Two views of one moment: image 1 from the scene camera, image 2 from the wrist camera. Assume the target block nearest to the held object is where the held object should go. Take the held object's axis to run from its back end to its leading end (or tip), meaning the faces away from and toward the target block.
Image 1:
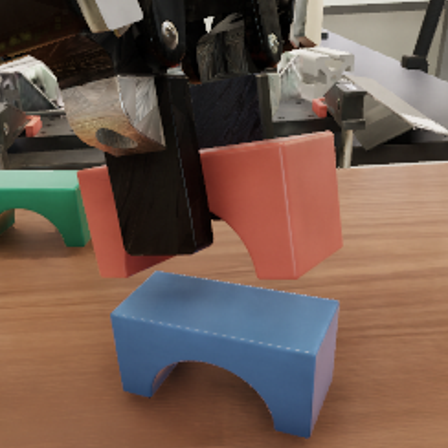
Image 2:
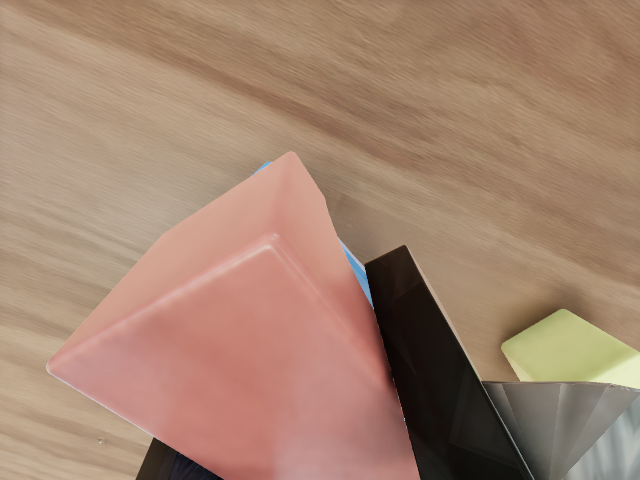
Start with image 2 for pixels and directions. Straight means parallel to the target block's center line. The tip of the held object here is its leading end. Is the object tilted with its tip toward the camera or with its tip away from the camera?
It's tilted 15° with its tip toward the camera.
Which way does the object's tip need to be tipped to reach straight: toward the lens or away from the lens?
Away from the lens, by 15°.
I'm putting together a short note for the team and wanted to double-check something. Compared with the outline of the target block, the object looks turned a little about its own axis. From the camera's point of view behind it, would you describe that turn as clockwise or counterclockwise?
Clockwise
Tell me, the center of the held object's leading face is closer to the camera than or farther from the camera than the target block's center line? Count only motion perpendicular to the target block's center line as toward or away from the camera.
closer
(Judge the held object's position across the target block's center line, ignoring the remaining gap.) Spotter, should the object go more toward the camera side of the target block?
No
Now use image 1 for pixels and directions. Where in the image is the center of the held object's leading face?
(217, 263)
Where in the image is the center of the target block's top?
(224, 306)
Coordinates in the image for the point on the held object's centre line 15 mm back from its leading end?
(208, 208)
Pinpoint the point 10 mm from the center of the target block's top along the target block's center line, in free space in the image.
(223, 275)
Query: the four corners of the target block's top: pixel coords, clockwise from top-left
(106, 313), (155, 268), (341, 299), (316, 356)
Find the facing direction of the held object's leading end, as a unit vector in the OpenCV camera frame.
[0.15, 0.94, 0.31]
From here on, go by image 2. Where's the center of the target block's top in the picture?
(304, 286)
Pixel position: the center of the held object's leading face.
(315, 305)
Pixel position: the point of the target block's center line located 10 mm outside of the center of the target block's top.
(304, 303)
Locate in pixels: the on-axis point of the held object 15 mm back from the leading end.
(316, 364)
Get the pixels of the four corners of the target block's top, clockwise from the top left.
(181, 236), (268, 158), (416, 331), (334, 390)
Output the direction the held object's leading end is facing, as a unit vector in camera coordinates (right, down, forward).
[-0.02, -0.49, 0.87]
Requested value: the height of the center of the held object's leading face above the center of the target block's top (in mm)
15.1
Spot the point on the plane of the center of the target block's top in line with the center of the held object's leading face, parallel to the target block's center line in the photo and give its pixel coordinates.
(314, 279)
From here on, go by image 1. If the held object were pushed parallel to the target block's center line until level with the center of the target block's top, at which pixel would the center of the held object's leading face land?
(219, 311)
